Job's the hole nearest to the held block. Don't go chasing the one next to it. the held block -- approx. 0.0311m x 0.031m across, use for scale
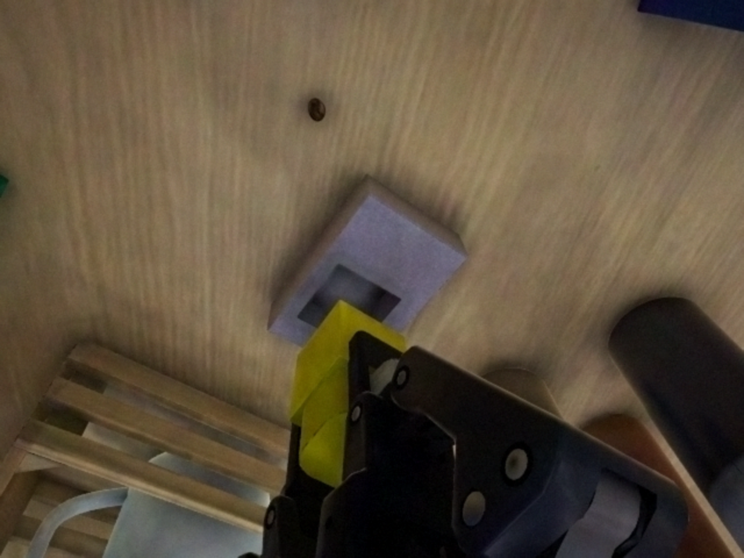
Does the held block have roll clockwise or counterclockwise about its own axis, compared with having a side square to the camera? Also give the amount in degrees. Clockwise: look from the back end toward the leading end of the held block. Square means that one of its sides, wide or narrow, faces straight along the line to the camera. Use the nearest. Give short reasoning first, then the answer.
Across its leading end, its midline runs from x=317, y=328 to x=382, y=365
Square to the camera, that would run from x=311, y=348 to x=389, y=345
So it's rolled about 36° clockwise
Answer: clockwise, 36°
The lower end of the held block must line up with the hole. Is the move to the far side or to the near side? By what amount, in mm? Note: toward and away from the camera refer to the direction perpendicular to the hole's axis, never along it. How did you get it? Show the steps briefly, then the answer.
Leading end at x=350, y=347, hole at x=348, y=308
Gap along the axis ≈ 21.8 mm
Pushed straight in, it lands at x=349, y=314
Its miss has a component of 6.4 px to the far side
Scale that way ≈ 1.89 px/mm
Offset = 6.4 / 1.89 = 3.4 mm
Answer: near side, 3.4 mm
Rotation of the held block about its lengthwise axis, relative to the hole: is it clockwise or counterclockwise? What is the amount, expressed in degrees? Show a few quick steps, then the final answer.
Across its leading end, its midline runs from x=317, y=328 to x=382, y=365
Matched to the hole, that would run from x=317, y=328 to x=382, y=365
So it's rolled about 0°
Answer: 0°
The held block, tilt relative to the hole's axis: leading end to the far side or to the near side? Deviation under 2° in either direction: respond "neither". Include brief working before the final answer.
If it were straight, the held block would be seen about 40° from end-on
It's seen about 33° from end-on
Its back end leans 40 - 33 = 7° to the near side, so its leading end points to the far side
Answer: far side
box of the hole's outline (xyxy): [296, 262, 401, 349]
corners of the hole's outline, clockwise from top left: x=338, y=262, x=401, y=299, x=358, y=349, x=296, y=317
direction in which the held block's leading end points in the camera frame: [-0.06, -0.43, 0.90]
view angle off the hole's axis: 36°
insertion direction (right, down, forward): [-0.06, -0.53, 0.84]
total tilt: 7°
